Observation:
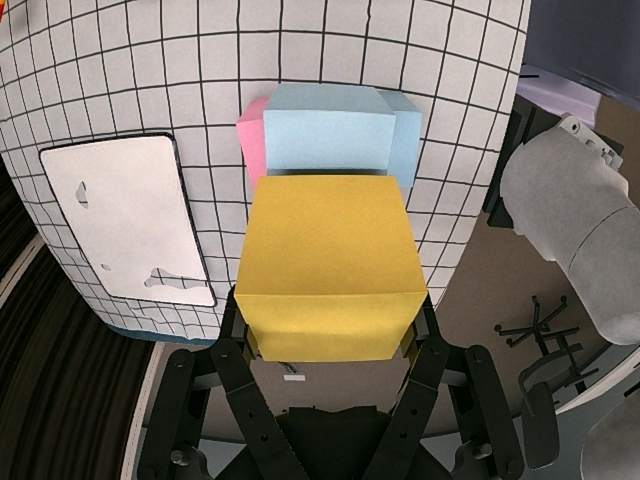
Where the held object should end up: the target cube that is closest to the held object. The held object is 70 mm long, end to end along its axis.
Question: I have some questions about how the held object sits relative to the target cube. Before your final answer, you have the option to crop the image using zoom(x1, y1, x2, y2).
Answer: zoom(180, 20, 510, 350)
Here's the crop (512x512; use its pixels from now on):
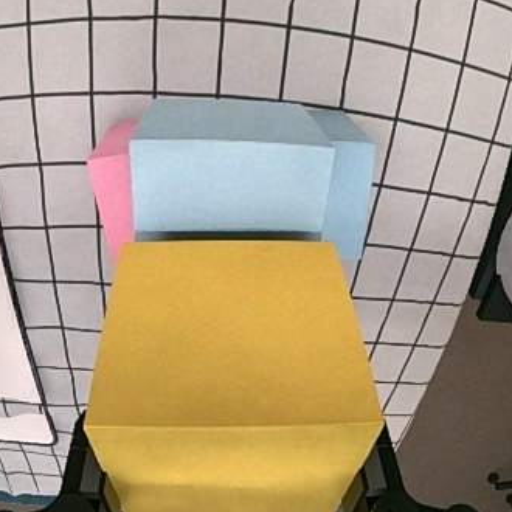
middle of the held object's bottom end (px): (227, 315)
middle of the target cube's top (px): (229, 233)
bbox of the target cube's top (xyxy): [127, 139, 338, 312]
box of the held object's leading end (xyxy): [121, 240, 333, 373]
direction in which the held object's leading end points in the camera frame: [-0.01, -0.75, 0.67]
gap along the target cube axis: 14.0 mm
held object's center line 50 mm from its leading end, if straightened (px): (231, 419)
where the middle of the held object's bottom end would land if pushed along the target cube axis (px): (226, 294)

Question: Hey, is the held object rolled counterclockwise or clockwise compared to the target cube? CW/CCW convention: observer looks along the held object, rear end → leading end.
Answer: counterclockwise

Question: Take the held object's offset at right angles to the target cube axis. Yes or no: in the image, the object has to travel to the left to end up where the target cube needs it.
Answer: No

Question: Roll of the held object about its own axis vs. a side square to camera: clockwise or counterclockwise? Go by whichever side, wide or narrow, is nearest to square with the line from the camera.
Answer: clockwise

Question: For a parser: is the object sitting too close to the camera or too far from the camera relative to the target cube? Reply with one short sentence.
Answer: It is too far from the camera.

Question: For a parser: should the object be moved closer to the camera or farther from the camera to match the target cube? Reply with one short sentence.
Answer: It should be moved closer to the camera.

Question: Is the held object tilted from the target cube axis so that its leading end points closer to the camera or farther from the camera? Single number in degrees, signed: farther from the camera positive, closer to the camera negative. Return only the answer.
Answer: -7

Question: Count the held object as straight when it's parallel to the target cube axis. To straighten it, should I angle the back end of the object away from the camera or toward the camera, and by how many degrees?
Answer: Toward the camera, 7 degrees
